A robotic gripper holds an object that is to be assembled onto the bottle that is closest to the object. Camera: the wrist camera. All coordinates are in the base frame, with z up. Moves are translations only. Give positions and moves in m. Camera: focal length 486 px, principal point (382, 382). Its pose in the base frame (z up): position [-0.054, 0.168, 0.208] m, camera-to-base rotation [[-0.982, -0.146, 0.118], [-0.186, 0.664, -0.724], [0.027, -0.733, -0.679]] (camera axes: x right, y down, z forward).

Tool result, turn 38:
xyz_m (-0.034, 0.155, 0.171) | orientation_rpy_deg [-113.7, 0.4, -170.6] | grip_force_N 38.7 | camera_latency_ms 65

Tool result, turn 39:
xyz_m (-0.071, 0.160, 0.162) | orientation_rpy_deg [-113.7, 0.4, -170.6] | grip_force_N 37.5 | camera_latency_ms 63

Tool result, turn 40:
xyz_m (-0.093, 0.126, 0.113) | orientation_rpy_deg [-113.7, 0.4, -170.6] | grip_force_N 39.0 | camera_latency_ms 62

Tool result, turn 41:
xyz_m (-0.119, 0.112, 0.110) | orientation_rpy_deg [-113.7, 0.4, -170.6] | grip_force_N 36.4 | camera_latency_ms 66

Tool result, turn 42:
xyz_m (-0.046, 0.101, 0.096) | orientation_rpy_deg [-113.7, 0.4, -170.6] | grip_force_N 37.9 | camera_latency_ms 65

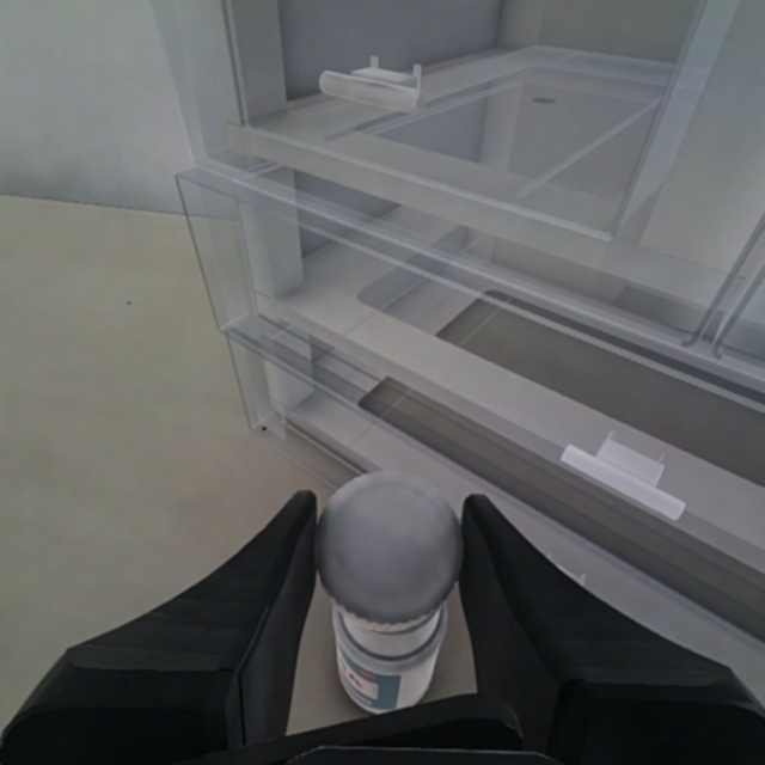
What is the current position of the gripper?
(-0.046, 0.101, 0.096)
